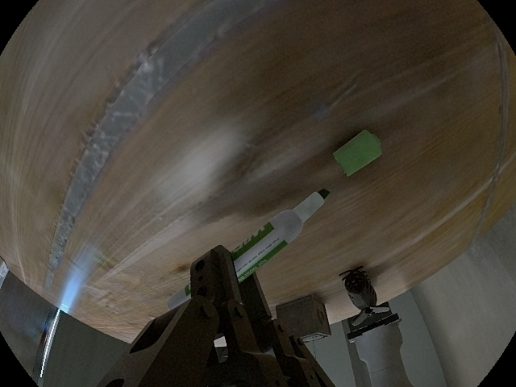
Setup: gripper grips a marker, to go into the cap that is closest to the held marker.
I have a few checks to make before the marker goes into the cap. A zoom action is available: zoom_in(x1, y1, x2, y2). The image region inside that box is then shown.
zoom_in(270, 140, 390, 260)
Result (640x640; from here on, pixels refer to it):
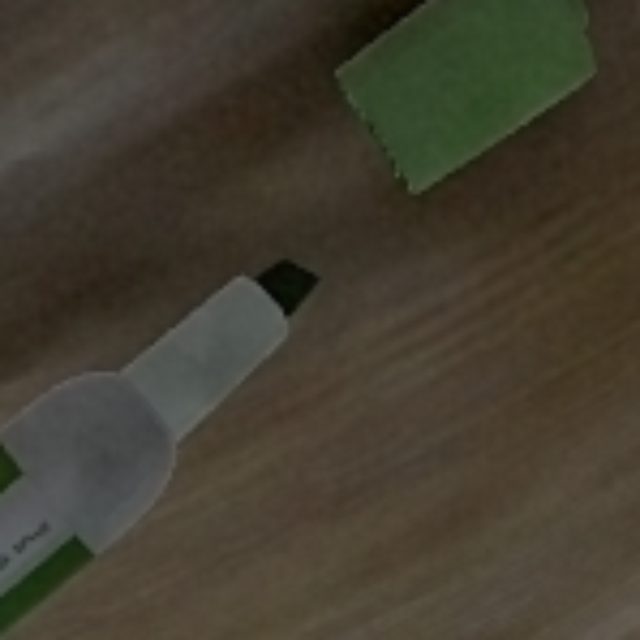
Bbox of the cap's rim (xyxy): [338, 81, 409, 186]
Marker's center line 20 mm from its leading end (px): [173, 394]

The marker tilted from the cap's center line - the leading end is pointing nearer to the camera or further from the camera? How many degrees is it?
20° further

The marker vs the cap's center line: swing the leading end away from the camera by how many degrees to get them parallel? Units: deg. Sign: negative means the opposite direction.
-20
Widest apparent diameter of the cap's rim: 126 px
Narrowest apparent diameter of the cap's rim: 6 px
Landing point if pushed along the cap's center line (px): [417, 197]
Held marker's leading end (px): [314, 268]
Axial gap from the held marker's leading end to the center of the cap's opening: 13.2 mm
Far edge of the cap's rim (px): [373, 137]
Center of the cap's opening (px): [374, 134]
